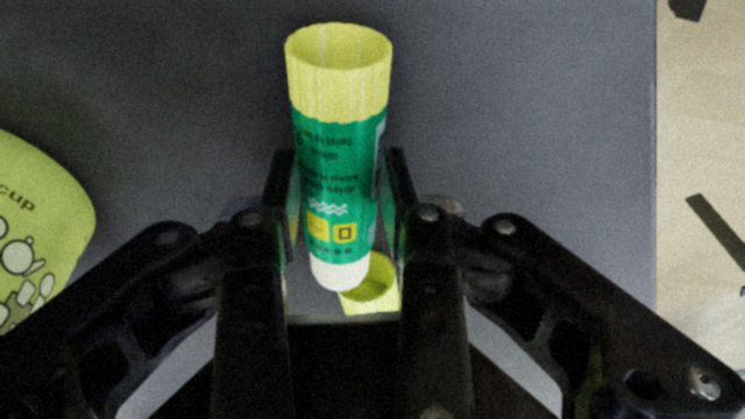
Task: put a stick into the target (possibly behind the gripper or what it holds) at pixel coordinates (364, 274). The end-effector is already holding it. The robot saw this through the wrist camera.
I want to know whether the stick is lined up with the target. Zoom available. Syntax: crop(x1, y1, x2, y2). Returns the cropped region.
crop(250, 50, 560, 360)
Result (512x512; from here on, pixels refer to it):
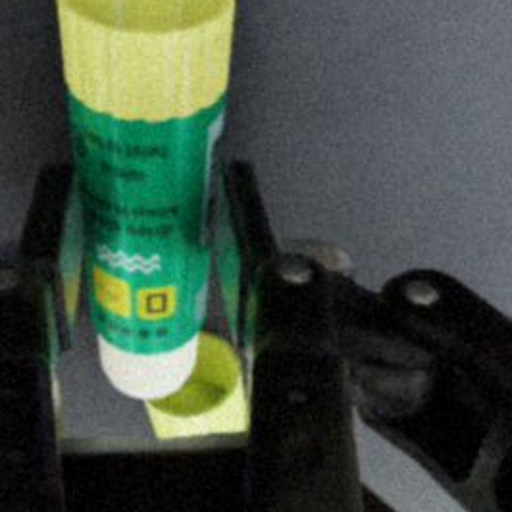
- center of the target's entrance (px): (189, 371)
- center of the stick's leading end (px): (148, 363)
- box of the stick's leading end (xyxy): [105, 328, 191, 400]
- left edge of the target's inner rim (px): (144, 384)
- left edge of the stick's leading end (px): (105, 371)
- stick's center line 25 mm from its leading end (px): (148, 308)
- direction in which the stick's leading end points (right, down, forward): [-0.06, 0.68, 0.73]
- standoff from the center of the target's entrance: 8.6 mm
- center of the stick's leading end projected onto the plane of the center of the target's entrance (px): (153, 379)
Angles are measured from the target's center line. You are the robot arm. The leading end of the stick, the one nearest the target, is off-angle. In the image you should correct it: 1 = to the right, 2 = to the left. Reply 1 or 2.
1
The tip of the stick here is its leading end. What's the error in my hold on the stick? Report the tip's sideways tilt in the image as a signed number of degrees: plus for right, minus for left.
-10°
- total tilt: 10°
